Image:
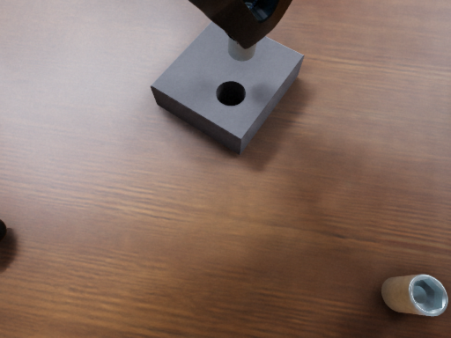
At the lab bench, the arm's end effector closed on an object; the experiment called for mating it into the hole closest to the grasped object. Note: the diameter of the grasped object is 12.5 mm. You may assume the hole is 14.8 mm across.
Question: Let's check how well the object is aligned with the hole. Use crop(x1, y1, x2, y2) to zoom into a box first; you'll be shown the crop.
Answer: crop(190, 20, 290, 120)
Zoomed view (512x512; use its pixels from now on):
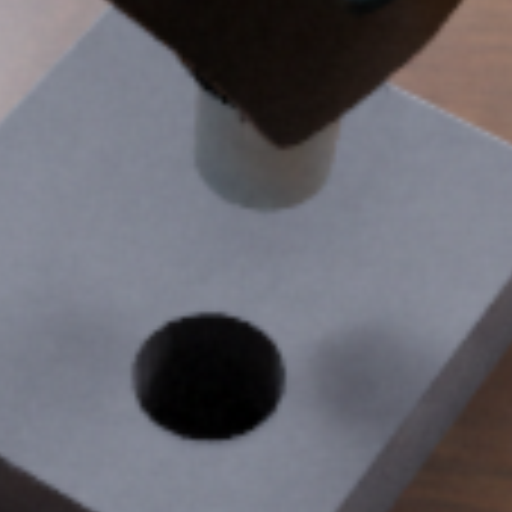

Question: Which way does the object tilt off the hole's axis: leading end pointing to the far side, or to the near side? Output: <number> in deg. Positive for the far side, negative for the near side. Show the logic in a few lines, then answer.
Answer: Leading end at (262, 157)
10 mm back along its center line: (274, 71)
If it were straight, that would be at (268, 66)
The difference has a component of 4.3 px to the near side
At about 9.14 px/mm, that's 4.3 / 9.14 = 0.5 mm
Its top leans asin(0.5 / 10) = 3° that way, so its leading end points to the far side
So: +3

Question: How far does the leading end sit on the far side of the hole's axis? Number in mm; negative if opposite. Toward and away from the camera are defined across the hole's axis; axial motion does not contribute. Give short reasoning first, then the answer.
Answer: Leading end at (262, 157), hole at (208, 376)
Gap along the axis ≈ 16.4 mm
Pushed straight in, it lands at (255, 282)
Its miss has a component of 95.1 px to the far side
Scale that way ≈ 8.4 px/mm
Offset = 95.1 / 8.4 = 11.3 mm
So: +11.3

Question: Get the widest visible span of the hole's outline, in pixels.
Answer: 154

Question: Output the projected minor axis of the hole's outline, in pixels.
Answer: 127

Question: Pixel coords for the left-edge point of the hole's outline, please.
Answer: (131, 373)

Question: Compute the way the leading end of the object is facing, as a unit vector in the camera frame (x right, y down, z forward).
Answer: [-0.05, 0.33, 0.94]

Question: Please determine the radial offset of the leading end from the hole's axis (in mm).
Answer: 12.1
